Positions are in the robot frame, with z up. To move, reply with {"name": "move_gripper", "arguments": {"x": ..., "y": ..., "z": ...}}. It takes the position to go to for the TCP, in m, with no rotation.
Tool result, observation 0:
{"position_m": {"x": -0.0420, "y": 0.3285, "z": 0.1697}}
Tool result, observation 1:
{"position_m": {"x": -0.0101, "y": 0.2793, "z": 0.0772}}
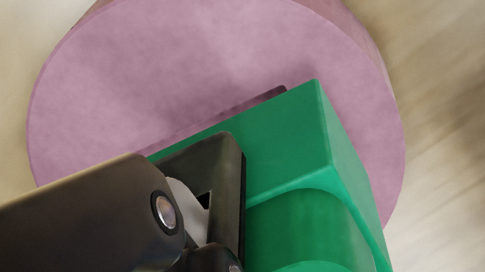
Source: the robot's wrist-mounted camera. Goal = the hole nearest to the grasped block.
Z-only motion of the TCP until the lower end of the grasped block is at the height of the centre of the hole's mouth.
{"name": "move_gripper", "arguments": {"x": -0.0101, "y": 0.2793, "z": 0.0501}}
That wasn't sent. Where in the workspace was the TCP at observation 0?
{"x": -0.0420, "y": 0.3285, "z": 0.1697}
